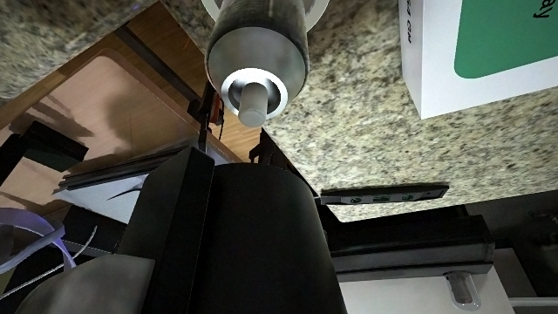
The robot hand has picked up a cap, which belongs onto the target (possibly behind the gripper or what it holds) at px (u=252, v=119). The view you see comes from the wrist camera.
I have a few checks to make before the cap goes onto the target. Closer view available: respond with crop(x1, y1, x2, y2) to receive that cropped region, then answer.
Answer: crop(90, 34, 370, 314)
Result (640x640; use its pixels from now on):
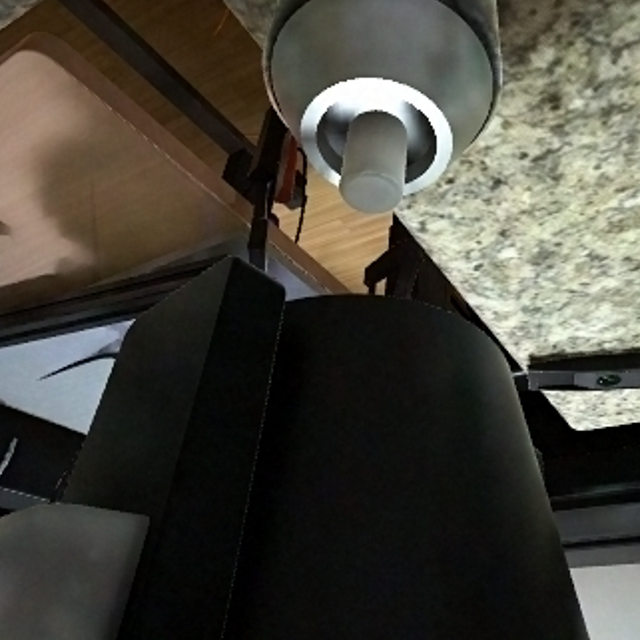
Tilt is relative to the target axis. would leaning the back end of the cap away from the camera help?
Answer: yes
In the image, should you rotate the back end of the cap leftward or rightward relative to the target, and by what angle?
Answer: Leftward, 7°
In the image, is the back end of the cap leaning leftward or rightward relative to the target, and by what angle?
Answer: Rightward, 7°
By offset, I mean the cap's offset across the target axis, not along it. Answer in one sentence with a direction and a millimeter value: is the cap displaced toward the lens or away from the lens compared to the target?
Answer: It is displaced 6 mm away from the lens.
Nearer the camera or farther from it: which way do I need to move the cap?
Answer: Nearer the camera.
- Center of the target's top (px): (370, 195)
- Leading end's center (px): (345, 414)
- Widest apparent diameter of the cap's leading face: 351 px
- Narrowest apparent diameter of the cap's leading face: 204 px
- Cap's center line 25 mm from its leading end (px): (352, 590)
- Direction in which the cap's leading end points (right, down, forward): [-0.14, -0.68, 0.72]
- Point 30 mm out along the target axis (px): (354, 336)
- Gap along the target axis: 40 mm
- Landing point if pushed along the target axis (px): (368, 217)
